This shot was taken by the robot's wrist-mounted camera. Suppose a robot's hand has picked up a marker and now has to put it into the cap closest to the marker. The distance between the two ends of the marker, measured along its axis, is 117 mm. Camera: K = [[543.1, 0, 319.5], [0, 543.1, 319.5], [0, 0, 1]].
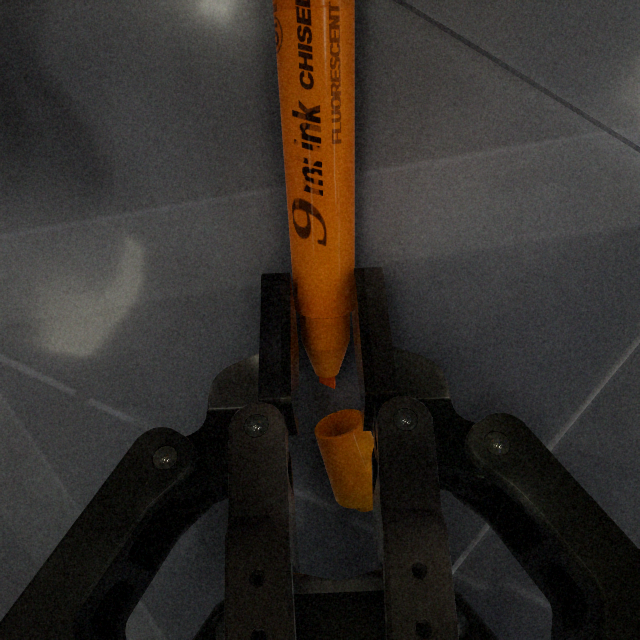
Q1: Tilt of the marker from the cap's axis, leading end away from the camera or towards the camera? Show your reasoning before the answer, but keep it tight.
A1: If it were straight, the marker would be seen about 65° from end-on
It's seen about 58° from end-on
Its back end leans 65 - 58 = 7° towards the camera, so its leading end points away from the camera
Answer: Away
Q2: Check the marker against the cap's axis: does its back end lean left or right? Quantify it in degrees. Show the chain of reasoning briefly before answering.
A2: Leading end at (329, 387)
50 mm back along its center line: (323, 222)
If it were straight, that would be at (272, 228)
The difference has a component of 48.8 px right
At about 3.76 px/mm, that's 48.8 / 3.76 = 13.0 mm
Its back end leans asin(13.0 / 50) = 15° that way, so its leading end points left
Answer: Right, 15 degrees
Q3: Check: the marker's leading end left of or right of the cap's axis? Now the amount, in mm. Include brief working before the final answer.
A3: Leading end at (329, 387), cap at (339, 423)
Gap along the axis ≈ 11.6 mm
Pushed straight in, it lands at (341, 419)
Its miss has a component of 3.0 px right
Scale that way ≈ 3.29 px/mm
Offset = 3.0 / 3.29 = 0.9 mm
Answer: Right, 0.9 mm
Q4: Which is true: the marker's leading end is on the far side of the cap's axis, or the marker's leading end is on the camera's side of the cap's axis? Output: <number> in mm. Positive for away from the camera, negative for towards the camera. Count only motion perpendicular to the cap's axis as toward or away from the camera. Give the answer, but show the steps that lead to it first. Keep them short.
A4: Leading end at (329, 387), cap at (339, 423)
Gap along the axis ≈ 11.6 mm
Pushed straight in, it lands at (341, 419)
Its miss has a component of 2.6 px away from the camera
Scale that way ≈ 1.6 px/mm
Offset = 2.6 / 1.6 = 1.6 mm
Answer: 1.6
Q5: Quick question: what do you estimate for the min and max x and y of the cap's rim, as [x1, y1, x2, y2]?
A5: [318, 410, 360, 436]
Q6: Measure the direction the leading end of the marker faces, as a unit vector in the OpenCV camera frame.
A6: [0.04, 0.91, 0.41]
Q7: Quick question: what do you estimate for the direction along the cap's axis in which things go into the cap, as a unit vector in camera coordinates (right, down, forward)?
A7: [0.31, 0.90, 0.31]
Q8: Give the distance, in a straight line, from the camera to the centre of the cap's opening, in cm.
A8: 16.7 cm
